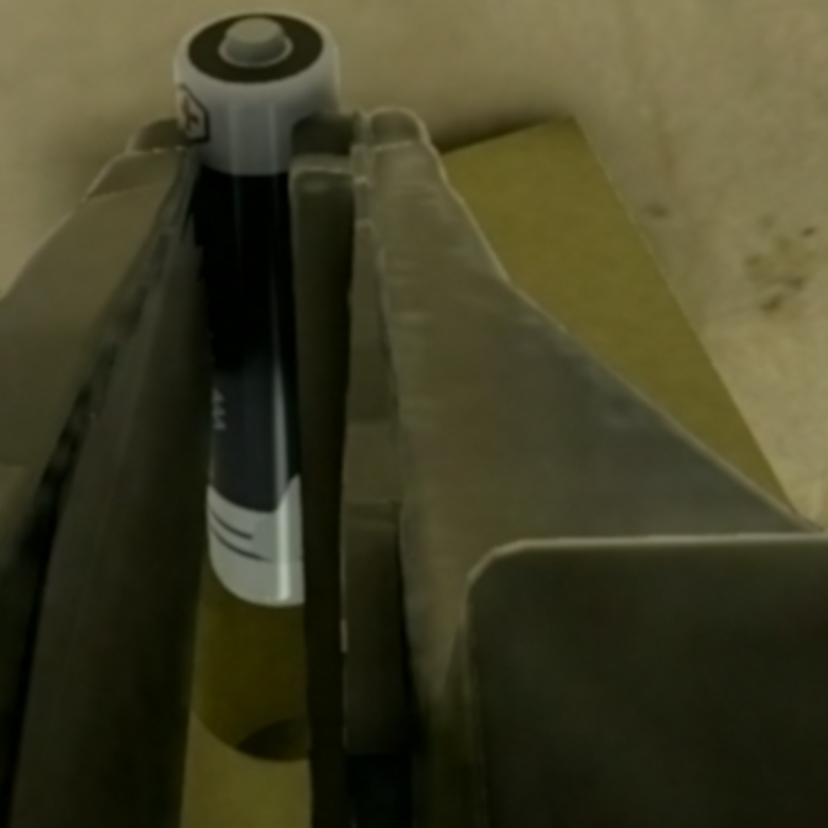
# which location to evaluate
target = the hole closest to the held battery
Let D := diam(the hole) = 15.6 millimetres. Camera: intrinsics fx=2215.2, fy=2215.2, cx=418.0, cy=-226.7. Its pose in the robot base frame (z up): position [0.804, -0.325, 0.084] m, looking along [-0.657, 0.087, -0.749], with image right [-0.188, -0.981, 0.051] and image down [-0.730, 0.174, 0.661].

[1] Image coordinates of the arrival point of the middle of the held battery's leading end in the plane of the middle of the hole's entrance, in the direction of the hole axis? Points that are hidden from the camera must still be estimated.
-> (287, 592)
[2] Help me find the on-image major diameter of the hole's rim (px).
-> 220 px
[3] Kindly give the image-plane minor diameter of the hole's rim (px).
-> 206 px
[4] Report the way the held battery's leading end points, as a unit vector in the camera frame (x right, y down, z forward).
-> [0.02, 0.91, 0.41]
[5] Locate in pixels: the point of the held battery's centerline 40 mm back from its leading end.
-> (257, 78)
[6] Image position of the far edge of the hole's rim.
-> (281, 553)
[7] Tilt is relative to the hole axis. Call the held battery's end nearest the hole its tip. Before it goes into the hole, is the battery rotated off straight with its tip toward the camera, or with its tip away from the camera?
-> It's rotated with its tip toward the camera.
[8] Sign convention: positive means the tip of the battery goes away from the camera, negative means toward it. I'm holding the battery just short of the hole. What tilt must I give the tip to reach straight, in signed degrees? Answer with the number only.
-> 17
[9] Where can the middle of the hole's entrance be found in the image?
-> (289, 653)
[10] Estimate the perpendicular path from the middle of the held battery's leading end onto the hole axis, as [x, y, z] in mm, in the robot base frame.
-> [0.0, -0.1, 4.6]
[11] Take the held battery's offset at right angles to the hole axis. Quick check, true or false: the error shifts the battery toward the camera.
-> False
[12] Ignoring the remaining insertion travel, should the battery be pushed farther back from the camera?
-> No.
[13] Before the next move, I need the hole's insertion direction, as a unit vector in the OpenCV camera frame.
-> [0.00, 0.75, 0.66]
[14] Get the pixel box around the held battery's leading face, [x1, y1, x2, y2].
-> [212, 504, 357, 610]
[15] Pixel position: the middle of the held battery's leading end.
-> (284, 556)
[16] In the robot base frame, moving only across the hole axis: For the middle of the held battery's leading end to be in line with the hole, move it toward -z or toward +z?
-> +z
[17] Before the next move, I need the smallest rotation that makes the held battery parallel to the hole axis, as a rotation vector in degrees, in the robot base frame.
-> [-3, -17, 0]
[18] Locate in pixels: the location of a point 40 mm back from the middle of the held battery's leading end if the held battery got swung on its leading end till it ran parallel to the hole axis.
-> (257, 210)
